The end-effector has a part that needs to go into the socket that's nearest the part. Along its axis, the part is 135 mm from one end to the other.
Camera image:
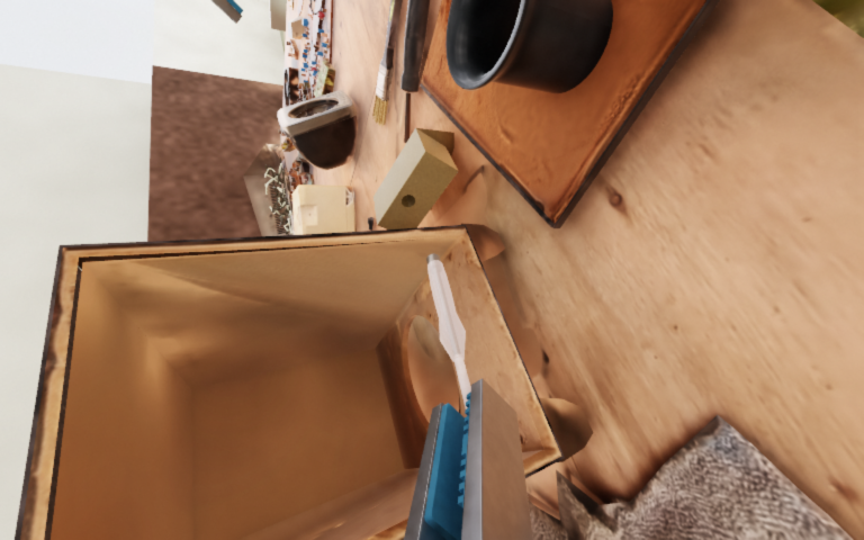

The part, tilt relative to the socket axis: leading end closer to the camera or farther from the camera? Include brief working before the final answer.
Leading end at [433, 258]
50 mm back along its center line: [447, 317]
If it were straight, that would be at [450, 318]
The difference has a component of 1.6 px closer to the camera
At about 1.16 px/mm, that's 1.6 / 1.16 = 1.4 mm
Its rear end leans asin(1.4 / 50) = 2° that way, so its leading end points farther from the camera
So: farther

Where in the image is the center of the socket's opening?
[408, 201]

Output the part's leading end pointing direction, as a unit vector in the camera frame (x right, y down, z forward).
[-0.16, -0.65, 0.74]

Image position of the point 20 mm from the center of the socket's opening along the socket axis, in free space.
[412, 214]

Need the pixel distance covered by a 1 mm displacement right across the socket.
1.2

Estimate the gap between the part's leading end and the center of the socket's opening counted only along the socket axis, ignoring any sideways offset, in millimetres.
74.0 mm

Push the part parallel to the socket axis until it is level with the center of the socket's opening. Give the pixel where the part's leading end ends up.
[415, 199]
